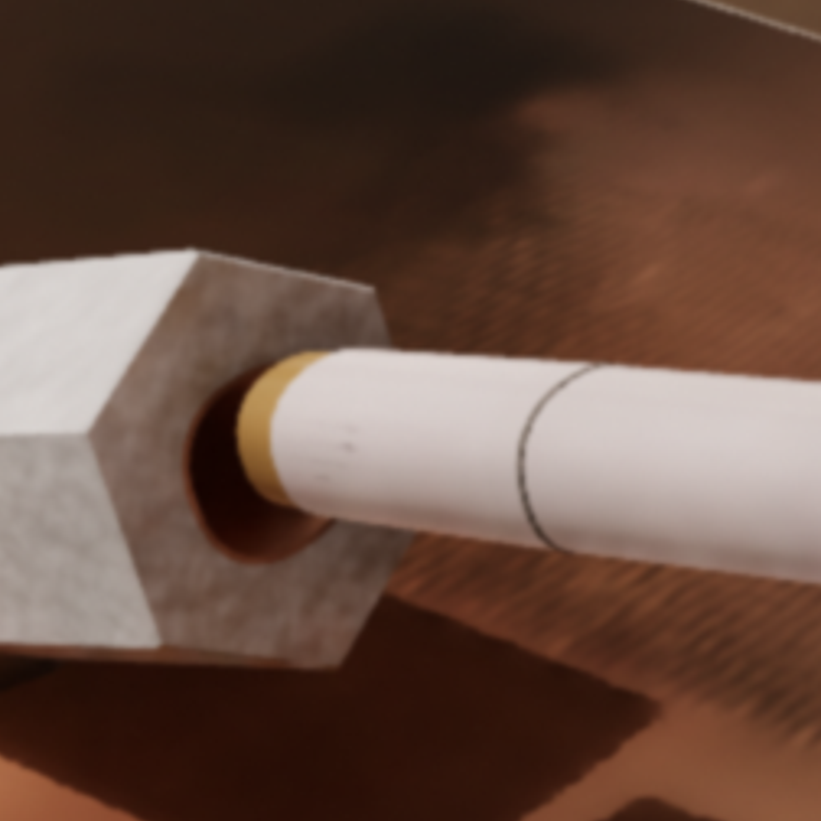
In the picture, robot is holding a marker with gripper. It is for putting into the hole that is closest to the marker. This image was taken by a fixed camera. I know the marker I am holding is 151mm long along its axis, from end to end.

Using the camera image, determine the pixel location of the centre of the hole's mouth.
(270, 463)
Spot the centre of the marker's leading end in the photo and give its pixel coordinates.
(295, 427)
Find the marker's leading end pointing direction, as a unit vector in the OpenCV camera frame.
[-0.74, -0.10, 0.67]
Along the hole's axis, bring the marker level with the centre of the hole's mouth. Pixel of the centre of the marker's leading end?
(253, 428)
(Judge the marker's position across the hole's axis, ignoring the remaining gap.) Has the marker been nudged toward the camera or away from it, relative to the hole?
Toward it
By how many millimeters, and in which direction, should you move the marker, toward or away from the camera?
1.7 mm away from the camera
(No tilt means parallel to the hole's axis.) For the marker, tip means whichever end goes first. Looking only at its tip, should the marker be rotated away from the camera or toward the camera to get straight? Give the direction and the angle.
Away from the camera, 3°
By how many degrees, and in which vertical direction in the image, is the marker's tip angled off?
5° up
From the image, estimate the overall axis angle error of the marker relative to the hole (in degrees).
6°
